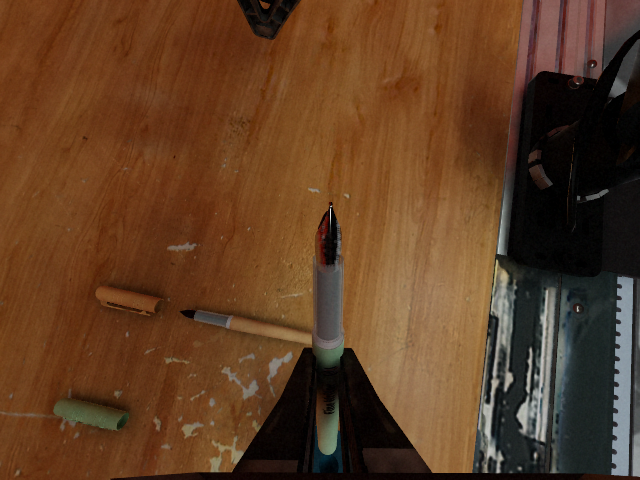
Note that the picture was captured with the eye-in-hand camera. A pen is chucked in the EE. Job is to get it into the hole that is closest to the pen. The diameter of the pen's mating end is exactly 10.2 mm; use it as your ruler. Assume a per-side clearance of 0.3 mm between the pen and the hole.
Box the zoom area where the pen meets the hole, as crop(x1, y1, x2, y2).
crop(260, 350, 390, 480)
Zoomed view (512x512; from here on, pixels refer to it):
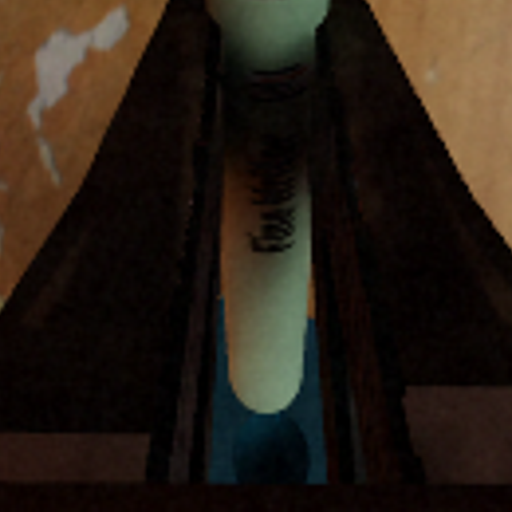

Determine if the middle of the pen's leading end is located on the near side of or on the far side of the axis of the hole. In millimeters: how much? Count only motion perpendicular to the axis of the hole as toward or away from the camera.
near side, 2 mm

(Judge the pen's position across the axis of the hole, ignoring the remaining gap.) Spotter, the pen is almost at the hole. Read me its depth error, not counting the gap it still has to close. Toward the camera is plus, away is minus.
+2 mm

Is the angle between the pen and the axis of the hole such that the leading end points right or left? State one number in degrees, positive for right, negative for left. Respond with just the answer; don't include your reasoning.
-0.1

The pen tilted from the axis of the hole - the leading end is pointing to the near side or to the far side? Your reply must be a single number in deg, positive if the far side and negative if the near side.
+4.0

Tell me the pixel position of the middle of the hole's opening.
(271, 457)

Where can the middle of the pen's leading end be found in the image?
(265, 372)

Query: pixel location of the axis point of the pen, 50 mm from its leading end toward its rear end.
(266, 137)

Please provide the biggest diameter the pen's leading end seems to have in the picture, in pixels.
89 px

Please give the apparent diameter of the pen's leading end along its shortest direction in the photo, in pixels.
73 px

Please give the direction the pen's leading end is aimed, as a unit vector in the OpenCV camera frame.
[0.01, 0.89, 0.46]

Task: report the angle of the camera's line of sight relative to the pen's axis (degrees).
22.1 deg

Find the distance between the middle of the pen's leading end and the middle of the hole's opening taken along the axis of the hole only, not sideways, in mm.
25 mm

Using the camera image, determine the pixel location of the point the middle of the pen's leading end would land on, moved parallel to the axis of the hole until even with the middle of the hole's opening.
(265, 474)
